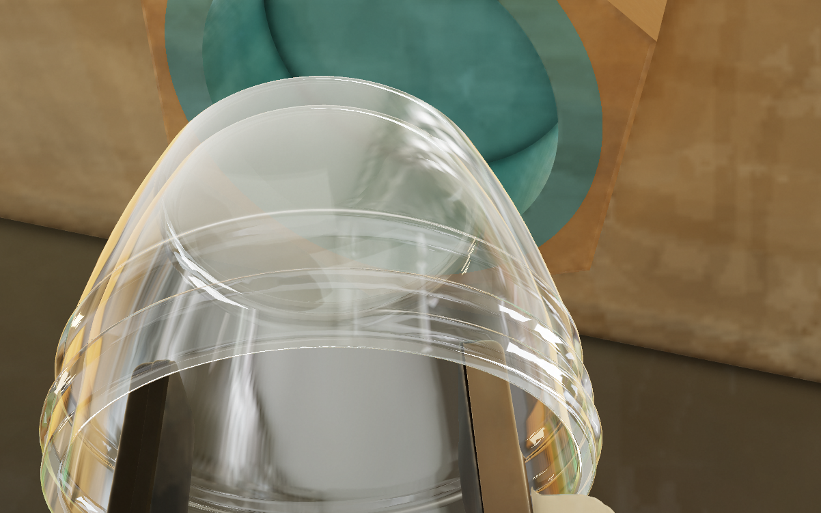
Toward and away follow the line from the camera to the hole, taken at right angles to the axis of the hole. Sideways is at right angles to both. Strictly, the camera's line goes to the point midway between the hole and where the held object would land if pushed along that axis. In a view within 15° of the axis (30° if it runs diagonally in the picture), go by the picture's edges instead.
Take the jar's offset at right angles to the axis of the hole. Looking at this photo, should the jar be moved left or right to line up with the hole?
It should be moved left.
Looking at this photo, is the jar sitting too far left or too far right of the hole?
It's sitting too far right.
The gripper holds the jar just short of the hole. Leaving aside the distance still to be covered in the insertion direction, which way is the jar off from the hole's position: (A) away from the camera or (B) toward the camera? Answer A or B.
A
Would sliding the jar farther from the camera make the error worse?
Yes
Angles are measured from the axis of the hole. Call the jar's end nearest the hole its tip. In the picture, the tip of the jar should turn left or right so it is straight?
right
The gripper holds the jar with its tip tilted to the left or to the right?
The tip is tilted to the left.
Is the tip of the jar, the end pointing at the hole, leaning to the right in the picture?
No
